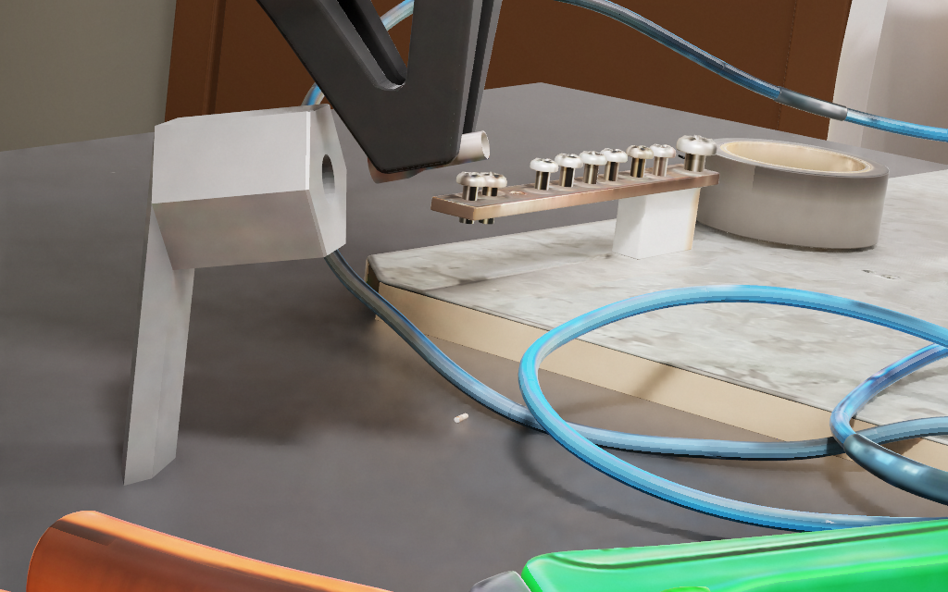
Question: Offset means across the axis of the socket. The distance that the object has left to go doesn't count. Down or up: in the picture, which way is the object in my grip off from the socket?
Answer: up
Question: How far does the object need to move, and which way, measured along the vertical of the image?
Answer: 1.9 mm toward the bottom
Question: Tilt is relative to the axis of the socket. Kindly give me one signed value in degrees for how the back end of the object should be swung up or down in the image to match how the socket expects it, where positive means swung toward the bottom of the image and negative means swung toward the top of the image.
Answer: +4.5°
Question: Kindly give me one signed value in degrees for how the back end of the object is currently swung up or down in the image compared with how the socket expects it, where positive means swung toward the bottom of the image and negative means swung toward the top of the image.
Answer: -4.5°
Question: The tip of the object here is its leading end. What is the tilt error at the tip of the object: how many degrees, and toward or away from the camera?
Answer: 4.8° away from the camera
